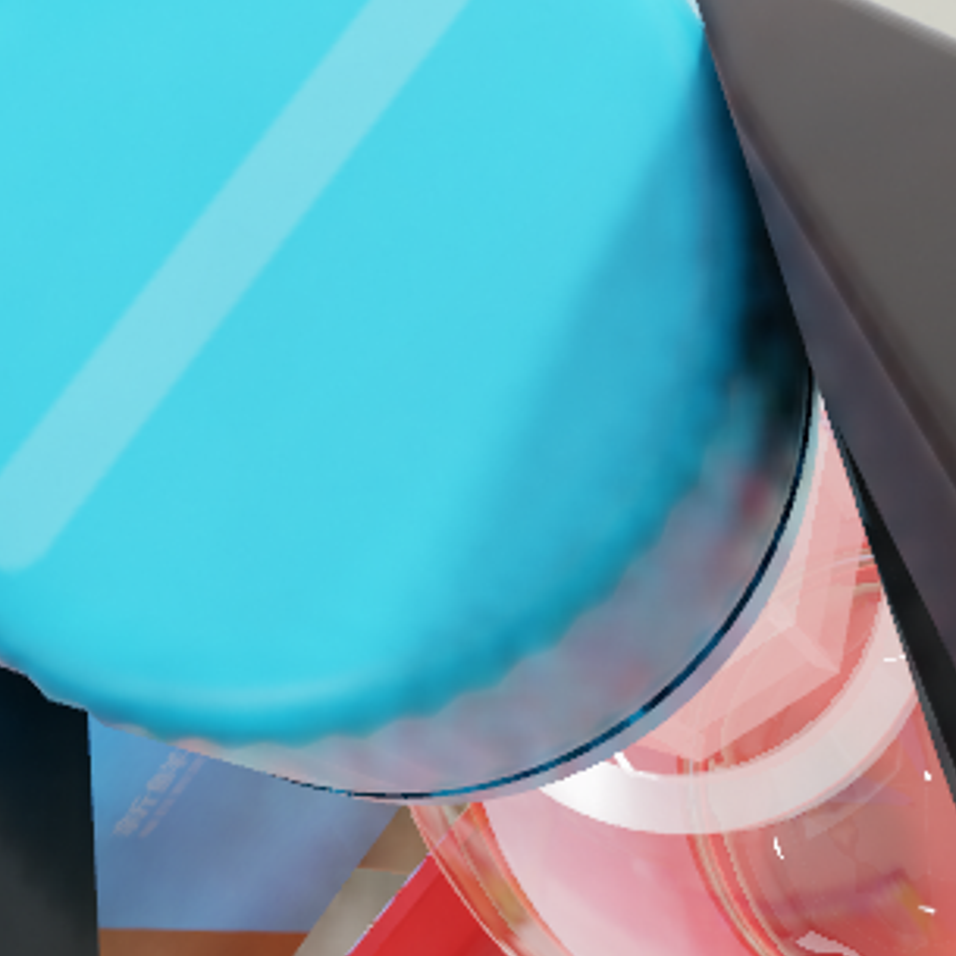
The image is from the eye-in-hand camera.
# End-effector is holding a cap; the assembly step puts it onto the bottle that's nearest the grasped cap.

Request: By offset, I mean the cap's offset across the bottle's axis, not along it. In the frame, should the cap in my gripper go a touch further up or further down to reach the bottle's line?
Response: up
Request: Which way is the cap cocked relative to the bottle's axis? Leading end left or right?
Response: left
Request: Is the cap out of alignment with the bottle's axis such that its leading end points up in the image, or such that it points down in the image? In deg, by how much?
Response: up, 1 degree
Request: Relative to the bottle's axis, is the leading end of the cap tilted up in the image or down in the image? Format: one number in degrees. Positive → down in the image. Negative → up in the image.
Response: -1
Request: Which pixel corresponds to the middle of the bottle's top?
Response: (594, 479)
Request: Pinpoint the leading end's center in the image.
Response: (425, 389)
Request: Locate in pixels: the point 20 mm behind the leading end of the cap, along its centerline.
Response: (258, 219)
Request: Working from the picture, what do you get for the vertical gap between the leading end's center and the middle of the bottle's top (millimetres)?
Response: 29.1 mm
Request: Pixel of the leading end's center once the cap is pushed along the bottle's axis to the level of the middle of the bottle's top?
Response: (600, 537)
